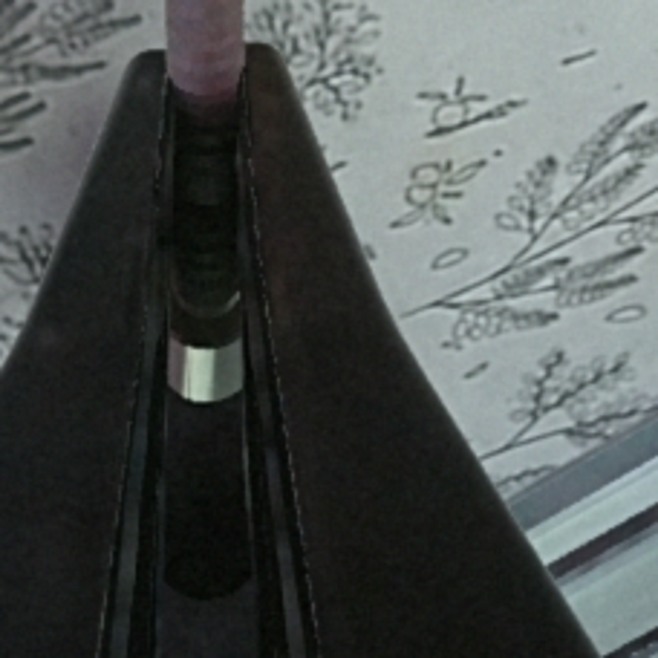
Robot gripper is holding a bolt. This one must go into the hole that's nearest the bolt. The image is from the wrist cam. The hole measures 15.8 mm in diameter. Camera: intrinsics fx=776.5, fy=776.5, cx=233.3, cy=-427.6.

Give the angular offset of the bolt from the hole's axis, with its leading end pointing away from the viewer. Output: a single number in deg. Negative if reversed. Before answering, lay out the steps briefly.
If it were straight, the bolt would be seen about 34° from end-on
It's seen about 34° from end-on
Its tail end leans 34 - 34 = 0°
Answer: 0
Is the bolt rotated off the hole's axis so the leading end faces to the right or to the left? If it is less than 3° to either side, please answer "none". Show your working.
Leading end at (208,334)
30 mm back along its center line: (206,113)
If it were straight, that would be at (198,115)
The difference has a component of 7.6 px to the right
At about 9.4 px/mm, that's 7.6 / 9.4 = 0.8 mm
Its tail end leans asin(0.8 / 30) = 2° that way, so its leading end points to the left
Answer: none
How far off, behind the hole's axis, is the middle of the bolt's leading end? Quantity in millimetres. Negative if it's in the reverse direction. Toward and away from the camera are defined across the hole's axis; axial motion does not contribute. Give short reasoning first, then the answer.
Leading end at (208,334), hole at (208,493)
Gap along the axis ≈ 14.5 mm
Pushed straight in, it lands at (213,430)
Its miss has a component of 62.2 px away from the viewer
Scale that way ≈ 11.46 px/mm
Offset = 62.2 / 11.46 = 5.4 mm
Answer: 5.4
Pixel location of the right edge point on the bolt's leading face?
(265,328)
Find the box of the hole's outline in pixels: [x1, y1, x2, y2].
[137, 404, 279, 599]
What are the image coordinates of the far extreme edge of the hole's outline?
(204,405)
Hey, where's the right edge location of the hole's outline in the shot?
(279,483)
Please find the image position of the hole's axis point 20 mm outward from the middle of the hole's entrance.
(201,354)
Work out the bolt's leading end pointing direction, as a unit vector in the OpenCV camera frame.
[0.00, 0.98, 0.20]
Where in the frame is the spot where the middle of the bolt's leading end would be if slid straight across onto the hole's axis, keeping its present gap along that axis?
(203,394)
